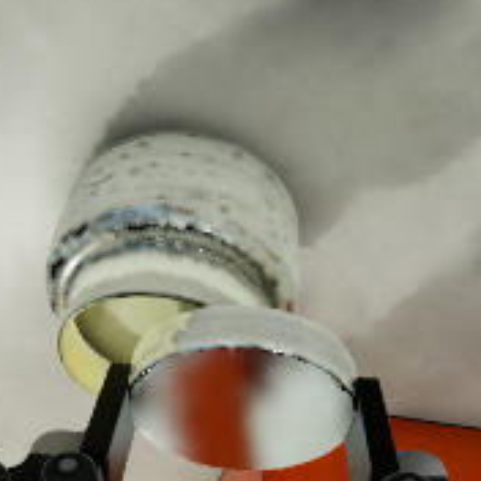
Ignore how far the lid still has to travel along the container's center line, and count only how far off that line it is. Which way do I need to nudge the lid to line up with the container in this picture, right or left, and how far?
Left, 24.1 mm
